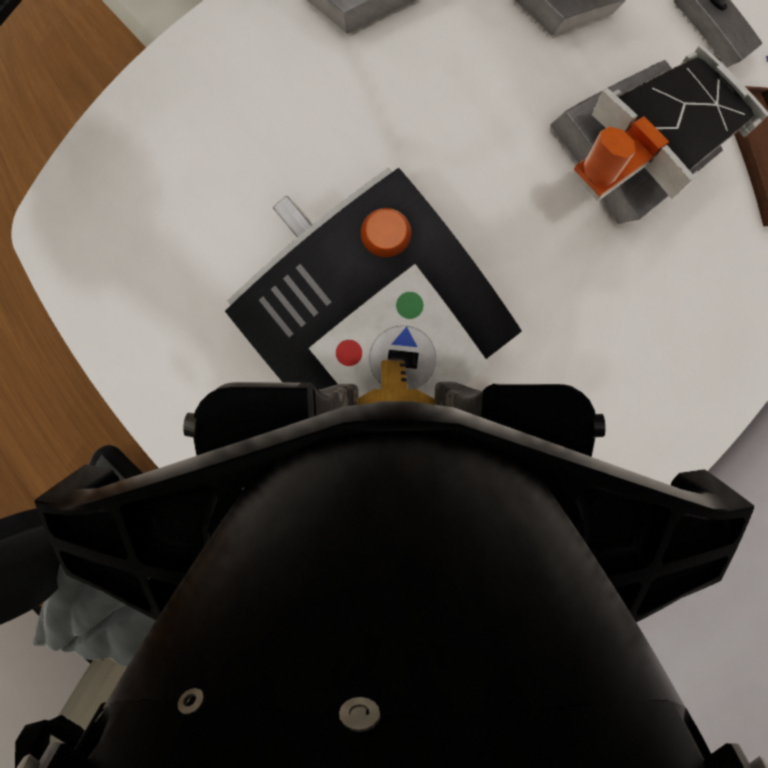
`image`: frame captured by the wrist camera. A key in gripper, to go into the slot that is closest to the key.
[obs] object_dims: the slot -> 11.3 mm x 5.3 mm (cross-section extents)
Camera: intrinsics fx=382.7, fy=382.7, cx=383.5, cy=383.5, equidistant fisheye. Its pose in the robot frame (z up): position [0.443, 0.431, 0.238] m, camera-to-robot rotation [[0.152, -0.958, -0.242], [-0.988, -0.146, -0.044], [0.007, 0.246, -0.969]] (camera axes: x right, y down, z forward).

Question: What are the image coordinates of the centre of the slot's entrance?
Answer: (402, 359)

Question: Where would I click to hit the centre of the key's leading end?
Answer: (392, 361)

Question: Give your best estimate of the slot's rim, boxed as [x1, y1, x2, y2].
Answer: [388, 351, 417, 367]

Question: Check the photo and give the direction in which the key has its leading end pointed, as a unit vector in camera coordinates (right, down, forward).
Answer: [-0.02, -0.56, 0.83]

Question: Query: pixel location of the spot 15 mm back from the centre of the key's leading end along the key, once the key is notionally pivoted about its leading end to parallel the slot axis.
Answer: (393, 368)

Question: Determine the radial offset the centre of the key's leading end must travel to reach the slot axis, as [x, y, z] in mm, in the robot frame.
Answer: [0.6, -4.7, 0.0]

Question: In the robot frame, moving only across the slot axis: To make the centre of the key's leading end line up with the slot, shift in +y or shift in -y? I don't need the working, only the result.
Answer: -y

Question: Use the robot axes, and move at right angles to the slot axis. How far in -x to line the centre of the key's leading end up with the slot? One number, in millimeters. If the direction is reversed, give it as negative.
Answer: -0.6

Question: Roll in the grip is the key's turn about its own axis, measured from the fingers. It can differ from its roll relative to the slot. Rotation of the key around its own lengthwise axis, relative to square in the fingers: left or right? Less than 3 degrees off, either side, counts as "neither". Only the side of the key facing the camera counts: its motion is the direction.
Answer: neither

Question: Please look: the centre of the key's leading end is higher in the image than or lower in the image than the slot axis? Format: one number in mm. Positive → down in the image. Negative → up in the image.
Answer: -0.1

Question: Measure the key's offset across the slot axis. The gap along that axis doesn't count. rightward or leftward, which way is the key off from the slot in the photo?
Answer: leftward

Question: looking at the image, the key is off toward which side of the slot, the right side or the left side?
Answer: the left side

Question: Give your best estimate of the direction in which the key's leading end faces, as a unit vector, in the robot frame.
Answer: [0.33, 0.06, -0.94]

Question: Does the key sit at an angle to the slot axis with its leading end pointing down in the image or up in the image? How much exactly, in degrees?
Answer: 20 degrees up

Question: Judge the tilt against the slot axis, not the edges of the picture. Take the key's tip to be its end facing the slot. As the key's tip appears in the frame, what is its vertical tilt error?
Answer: Tip tilted up

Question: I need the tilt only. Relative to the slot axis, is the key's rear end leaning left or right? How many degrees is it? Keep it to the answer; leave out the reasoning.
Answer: 1 degree right

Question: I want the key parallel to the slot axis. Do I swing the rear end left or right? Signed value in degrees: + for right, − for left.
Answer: -1

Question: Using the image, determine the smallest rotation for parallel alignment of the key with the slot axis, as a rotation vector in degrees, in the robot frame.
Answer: [-4, 20, 0]
